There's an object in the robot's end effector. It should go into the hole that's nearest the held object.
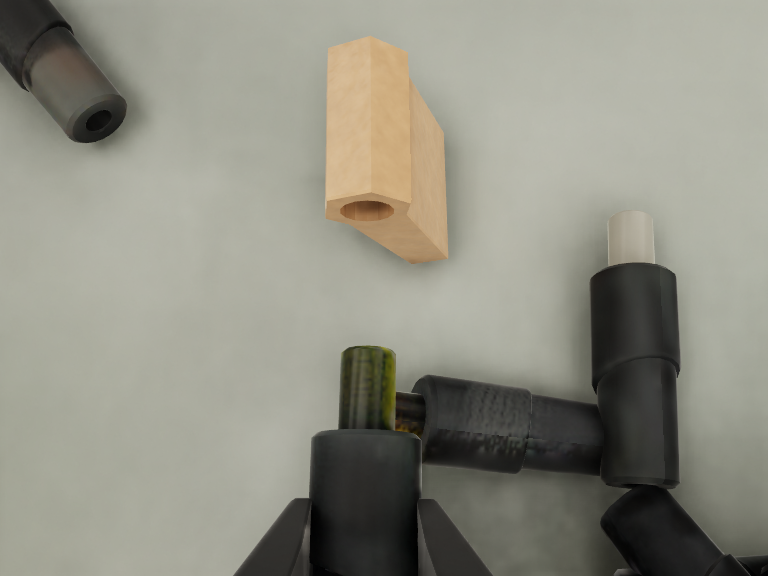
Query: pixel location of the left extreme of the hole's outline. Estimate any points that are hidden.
[339, 211]
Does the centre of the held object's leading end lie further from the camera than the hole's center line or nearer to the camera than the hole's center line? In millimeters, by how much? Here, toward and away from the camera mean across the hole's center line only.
Nearer, 3.2 mm
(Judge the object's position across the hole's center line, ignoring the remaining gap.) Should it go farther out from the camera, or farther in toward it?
Farther out from the camera, 3.2 mm.
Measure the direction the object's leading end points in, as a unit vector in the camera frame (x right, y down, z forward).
[0.02, -0.95, 0.30]
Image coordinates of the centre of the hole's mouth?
[367, 211]
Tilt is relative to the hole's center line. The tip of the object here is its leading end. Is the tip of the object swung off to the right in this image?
Yes.
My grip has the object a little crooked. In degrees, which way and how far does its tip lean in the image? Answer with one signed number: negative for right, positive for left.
-2°
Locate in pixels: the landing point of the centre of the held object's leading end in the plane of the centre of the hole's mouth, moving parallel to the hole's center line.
[367, 204]
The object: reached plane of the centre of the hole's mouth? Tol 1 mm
No
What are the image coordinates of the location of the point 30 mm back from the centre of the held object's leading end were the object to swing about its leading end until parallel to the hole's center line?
[369, 540]
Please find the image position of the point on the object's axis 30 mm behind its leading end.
[364, 540]
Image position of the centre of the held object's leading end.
[368, 350]
